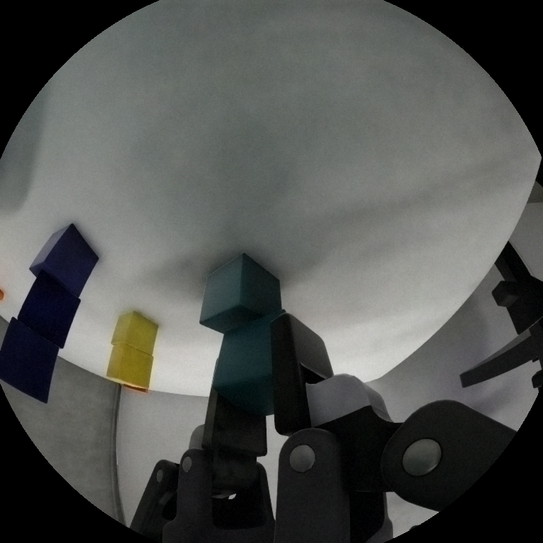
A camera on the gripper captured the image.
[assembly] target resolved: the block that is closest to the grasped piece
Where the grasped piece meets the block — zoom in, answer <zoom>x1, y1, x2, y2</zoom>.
<zoom>80, 190, 330, 440</zoom>
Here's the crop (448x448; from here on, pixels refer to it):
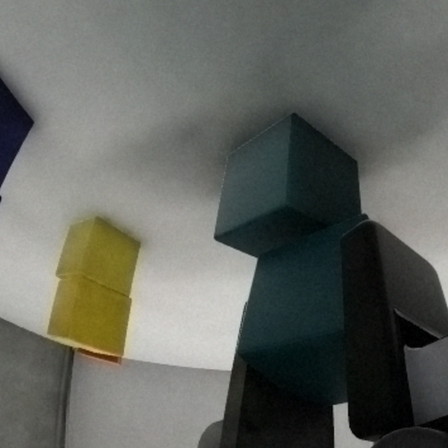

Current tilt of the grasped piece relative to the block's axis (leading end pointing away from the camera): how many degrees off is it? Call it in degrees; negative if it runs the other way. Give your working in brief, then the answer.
If it were straight, the grasped piece would be seen about 70° from end-on
It's seen about 47° from end-on
Its rear end leans 70 - 47 = 23° toward the camera, so its leading end points away from the camera
So: 23

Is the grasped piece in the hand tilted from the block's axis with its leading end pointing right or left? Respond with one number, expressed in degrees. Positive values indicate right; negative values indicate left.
3

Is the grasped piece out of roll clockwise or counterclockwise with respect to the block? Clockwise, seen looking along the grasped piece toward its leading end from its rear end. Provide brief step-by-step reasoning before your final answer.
Across its leading end, its midline runs from [289, 288] to [391, 252]
Matched to the block, that would run from [295, 294] to [385, 245]
So it's rolled about 11° clockwise
So: clockwise

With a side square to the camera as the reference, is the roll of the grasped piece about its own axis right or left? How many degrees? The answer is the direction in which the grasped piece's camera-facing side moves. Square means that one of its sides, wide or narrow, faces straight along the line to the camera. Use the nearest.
28° left

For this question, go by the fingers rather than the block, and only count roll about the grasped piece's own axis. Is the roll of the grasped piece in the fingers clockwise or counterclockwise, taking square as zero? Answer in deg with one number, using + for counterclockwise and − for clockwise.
-15
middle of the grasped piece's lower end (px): [338, 272]
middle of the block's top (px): [288, 244]
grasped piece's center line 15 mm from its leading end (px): [337, 327]
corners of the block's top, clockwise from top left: [210, 240], [288, 204], [366, 246], [288, 272]
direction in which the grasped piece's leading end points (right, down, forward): [-0.01, -0.45, 0.89]
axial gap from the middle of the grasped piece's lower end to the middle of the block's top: 7.1 mm
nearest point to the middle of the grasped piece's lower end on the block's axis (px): [287, 273]
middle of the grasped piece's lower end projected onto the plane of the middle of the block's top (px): [336, 243]
